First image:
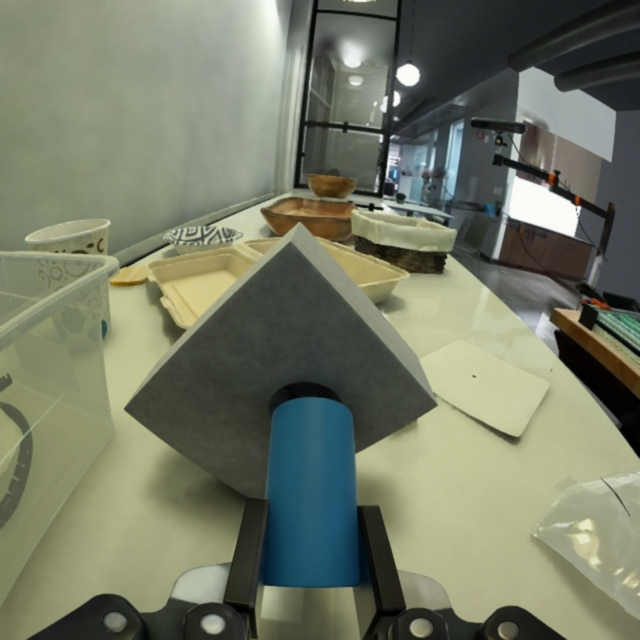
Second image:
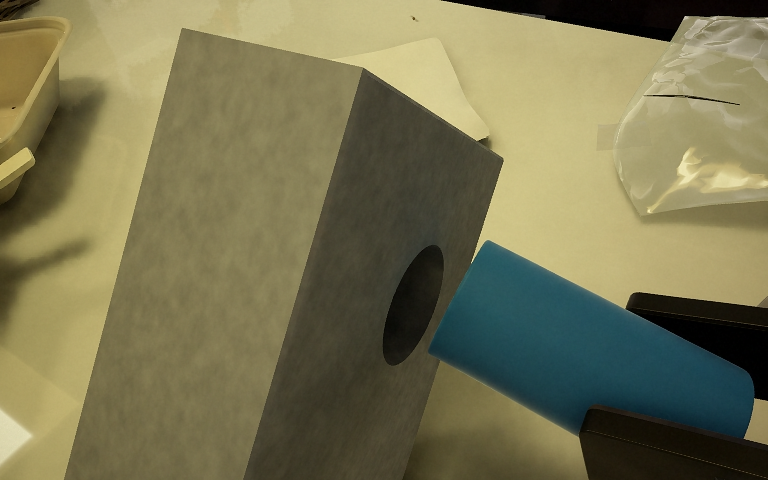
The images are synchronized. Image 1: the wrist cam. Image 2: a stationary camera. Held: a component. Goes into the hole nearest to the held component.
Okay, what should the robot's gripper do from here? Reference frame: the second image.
Tilt the component's back end 7° up in the image and 14° towards the camera, pivoting on its leading end. Shift the component 6 mm down in the image and 3 mm away from the camera. Then push it straight in.
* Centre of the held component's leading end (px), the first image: (312, 418)
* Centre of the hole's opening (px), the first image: (305, 411)
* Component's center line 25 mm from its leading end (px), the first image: (311, 483)
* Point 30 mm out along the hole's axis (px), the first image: (301, 472)
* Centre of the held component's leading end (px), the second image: (457, 295)
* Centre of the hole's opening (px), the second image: (415, 305)
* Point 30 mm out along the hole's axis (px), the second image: (538, 353)
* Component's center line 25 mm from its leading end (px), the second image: (559, 350)
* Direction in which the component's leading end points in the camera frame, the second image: [-0.87, -0.46, 0.19]
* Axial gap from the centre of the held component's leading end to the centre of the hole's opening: 10 mm
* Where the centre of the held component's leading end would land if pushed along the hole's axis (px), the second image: (419, 281)
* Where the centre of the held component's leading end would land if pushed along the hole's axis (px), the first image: (313, 401)
